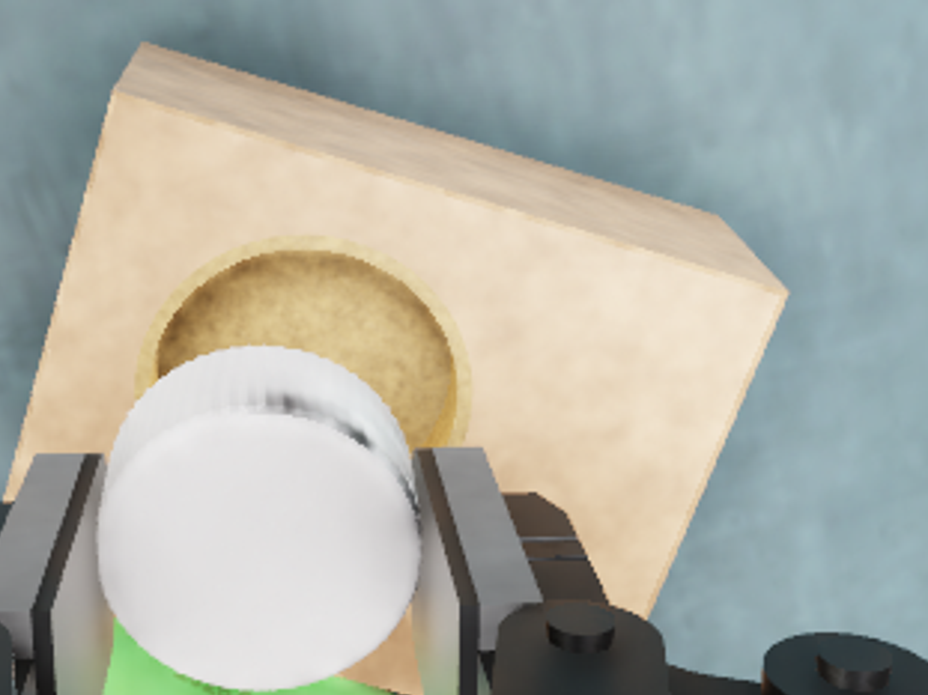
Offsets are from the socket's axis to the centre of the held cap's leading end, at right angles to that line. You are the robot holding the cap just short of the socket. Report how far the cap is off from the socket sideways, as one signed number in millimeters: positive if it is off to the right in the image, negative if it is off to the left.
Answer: -4.5 mm
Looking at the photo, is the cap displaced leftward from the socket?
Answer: Yes
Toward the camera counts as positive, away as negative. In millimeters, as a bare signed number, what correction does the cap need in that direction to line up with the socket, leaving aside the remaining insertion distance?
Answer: -1.6
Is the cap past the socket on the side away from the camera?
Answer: No
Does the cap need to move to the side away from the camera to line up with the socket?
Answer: Yes
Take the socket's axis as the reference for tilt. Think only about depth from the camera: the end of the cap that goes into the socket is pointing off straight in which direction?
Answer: Toward the camera
